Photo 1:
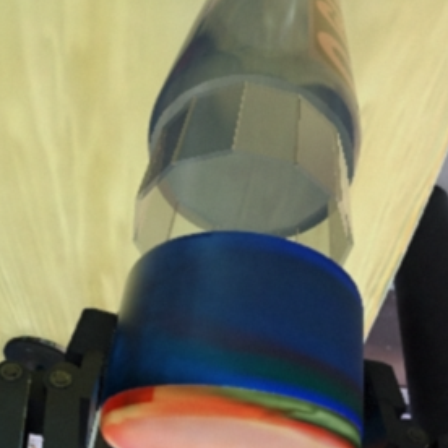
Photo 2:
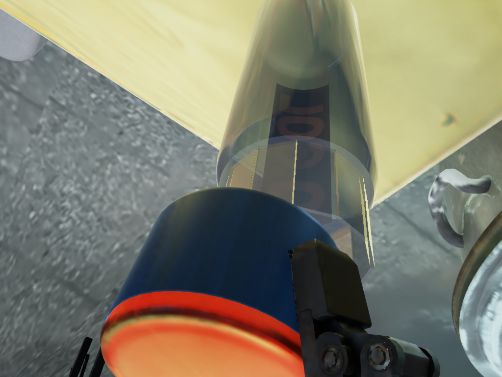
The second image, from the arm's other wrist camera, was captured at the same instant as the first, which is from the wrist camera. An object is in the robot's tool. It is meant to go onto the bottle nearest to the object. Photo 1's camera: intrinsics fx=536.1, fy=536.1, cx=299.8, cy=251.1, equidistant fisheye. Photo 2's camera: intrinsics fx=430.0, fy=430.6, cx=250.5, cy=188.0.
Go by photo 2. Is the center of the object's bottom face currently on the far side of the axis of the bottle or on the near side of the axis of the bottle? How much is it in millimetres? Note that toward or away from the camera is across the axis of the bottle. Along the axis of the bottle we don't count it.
6.9 mm to the near side

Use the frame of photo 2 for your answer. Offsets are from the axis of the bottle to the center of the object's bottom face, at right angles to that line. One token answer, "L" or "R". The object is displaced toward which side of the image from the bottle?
L

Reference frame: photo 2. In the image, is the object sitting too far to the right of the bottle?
No

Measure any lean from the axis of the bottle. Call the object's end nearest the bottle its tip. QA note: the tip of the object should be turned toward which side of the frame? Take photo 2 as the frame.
Left

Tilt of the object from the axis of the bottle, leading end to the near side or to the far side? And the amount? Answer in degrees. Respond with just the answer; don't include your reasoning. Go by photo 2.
4.1° to the far side

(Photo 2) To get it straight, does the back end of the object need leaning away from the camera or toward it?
Away from the camera
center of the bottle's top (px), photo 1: (240, 242)
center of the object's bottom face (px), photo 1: (243, 306)
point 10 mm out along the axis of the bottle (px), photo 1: (237, 272)
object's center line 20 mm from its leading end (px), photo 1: (235, 375)
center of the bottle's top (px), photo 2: (289, 262)
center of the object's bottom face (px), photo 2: (245, 262)
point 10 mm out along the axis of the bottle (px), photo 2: (288, 286)
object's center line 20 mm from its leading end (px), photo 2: (229, 314)
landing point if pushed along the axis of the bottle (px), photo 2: (248, 244)
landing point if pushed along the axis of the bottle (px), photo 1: (245, 285)
